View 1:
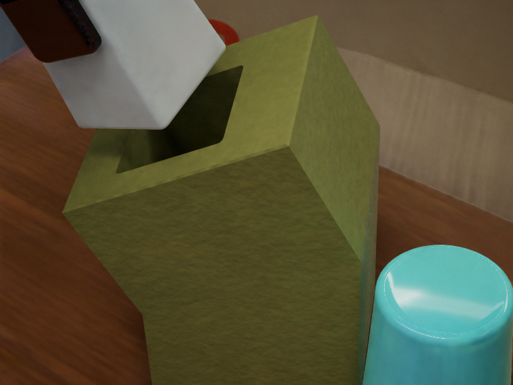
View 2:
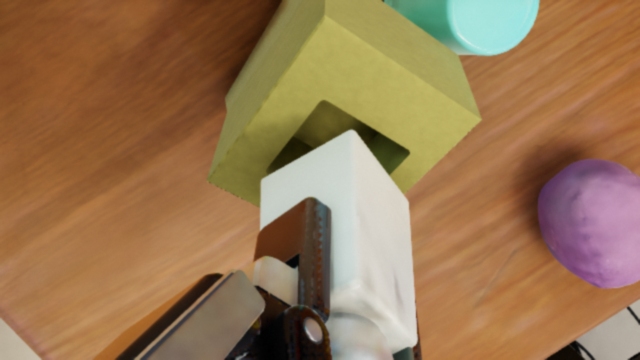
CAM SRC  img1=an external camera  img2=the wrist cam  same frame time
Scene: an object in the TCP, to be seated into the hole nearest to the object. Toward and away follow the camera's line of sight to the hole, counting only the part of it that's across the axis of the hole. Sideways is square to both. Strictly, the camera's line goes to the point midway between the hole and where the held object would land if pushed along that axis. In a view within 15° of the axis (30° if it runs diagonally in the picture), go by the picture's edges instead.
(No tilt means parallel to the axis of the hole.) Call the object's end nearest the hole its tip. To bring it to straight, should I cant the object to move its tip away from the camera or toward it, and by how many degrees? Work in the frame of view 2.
Tip toward the camera, 2°
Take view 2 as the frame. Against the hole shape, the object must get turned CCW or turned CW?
CCW
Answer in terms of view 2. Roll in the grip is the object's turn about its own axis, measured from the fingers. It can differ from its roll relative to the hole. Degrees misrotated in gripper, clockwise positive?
+9°
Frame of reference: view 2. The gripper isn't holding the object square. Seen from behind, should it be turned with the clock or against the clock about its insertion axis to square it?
It should be turned against the clock.
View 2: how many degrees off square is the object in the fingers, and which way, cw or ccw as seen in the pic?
9° cw
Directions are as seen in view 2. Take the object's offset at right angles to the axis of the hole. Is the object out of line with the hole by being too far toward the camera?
No
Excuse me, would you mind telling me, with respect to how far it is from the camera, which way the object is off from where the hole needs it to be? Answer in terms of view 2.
Too far from the camera
